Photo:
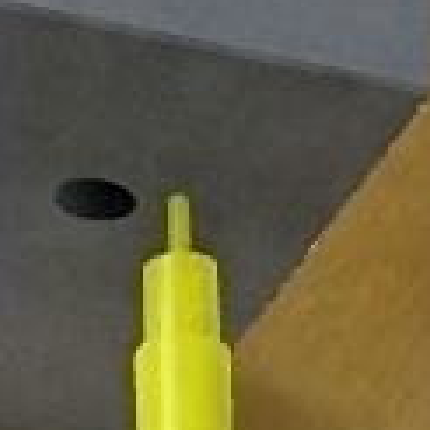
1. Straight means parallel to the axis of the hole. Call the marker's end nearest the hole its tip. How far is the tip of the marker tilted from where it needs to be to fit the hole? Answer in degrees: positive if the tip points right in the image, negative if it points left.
-8°
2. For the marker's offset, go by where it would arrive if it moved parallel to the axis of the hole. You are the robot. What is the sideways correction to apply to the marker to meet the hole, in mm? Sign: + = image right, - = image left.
-10.0 mm
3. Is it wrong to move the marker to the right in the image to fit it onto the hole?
Yes
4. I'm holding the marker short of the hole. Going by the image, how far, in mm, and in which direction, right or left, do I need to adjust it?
10.0 mm, left
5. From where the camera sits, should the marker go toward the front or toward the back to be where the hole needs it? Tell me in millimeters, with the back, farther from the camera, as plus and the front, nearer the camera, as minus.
+15.4 mm
